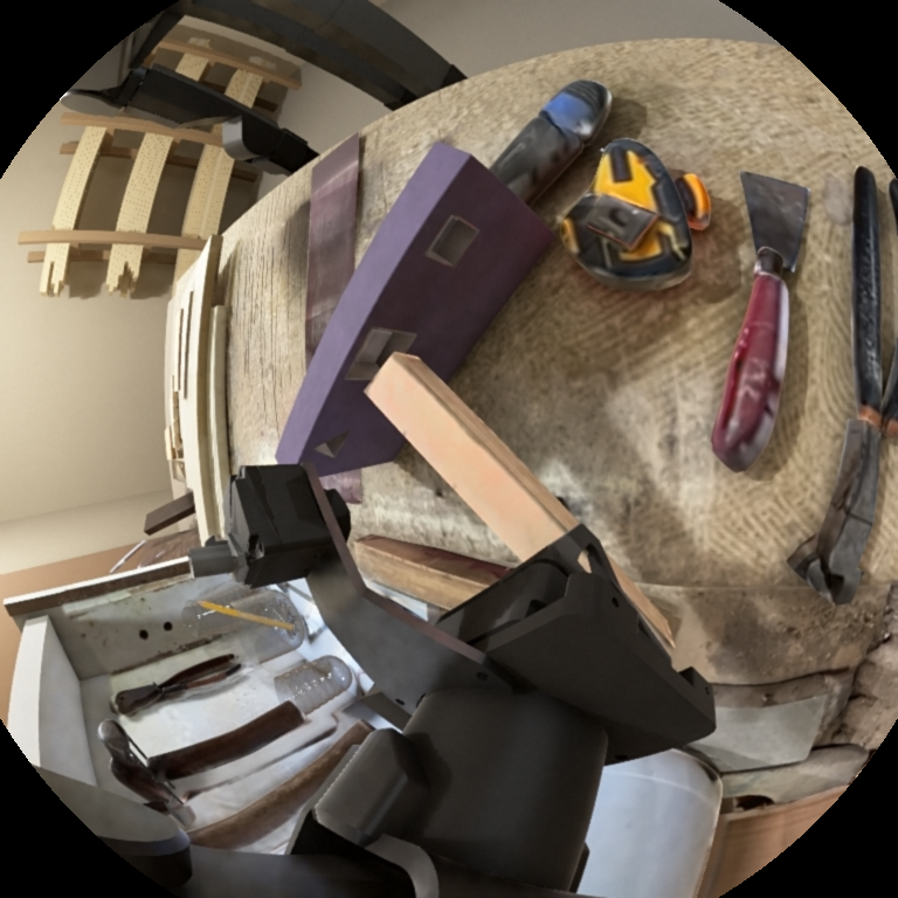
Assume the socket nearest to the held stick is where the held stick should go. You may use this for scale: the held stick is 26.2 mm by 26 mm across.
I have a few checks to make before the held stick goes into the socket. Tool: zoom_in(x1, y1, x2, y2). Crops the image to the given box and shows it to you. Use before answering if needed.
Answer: zoom_in(260, 260, 540, 540)
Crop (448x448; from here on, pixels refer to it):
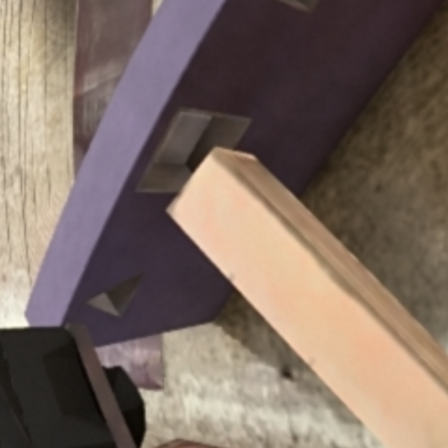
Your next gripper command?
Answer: Swing the held stick's rear end 3° left and 10° toward the camera, pivoting on its leading end. Turn it 11° counterclockwise, as seen from its rear end. Then push it straight in.
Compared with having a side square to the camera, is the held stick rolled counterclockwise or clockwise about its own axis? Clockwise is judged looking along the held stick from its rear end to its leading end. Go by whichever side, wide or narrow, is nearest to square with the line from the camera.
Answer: Counterclockwise
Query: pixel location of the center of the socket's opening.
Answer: (194, 153)
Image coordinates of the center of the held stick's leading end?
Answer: (210, 181)
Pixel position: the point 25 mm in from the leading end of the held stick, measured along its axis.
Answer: (261, 233)
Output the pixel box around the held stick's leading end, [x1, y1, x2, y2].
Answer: [166, 146, 252, 211]
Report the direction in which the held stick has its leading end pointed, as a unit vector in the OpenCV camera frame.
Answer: [-0.68, -0.72, 0.16]
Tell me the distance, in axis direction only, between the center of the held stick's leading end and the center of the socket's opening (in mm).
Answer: 13
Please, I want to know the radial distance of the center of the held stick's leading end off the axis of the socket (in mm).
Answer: 2
